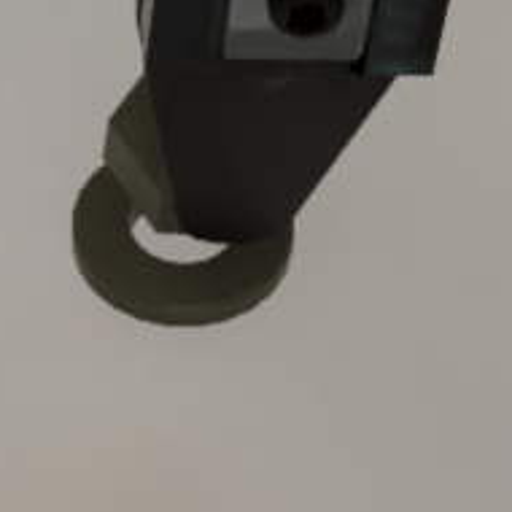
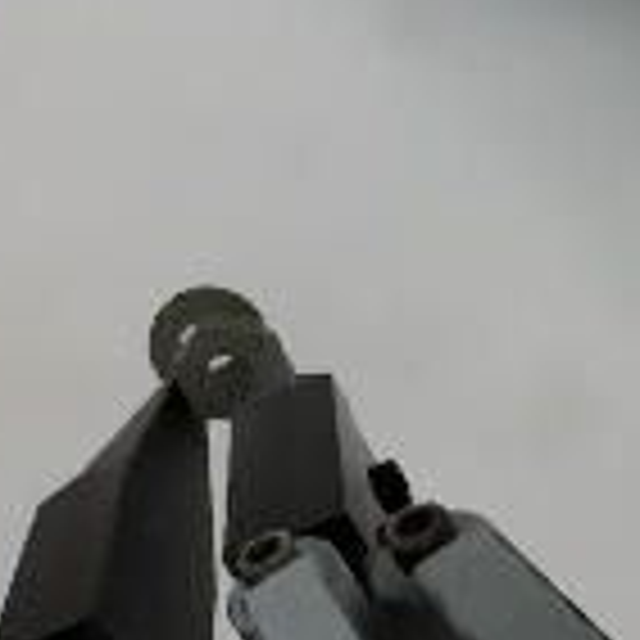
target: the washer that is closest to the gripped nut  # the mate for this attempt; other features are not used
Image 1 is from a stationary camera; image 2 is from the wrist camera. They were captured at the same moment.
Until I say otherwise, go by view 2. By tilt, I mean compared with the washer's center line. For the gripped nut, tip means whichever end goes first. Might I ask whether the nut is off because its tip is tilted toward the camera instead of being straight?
Yes
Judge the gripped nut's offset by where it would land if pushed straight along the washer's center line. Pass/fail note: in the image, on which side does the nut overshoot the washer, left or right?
Right
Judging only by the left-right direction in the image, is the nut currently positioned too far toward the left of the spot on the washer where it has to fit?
No
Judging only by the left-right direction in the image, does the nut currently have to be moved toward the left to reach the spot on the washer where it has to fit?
Yes
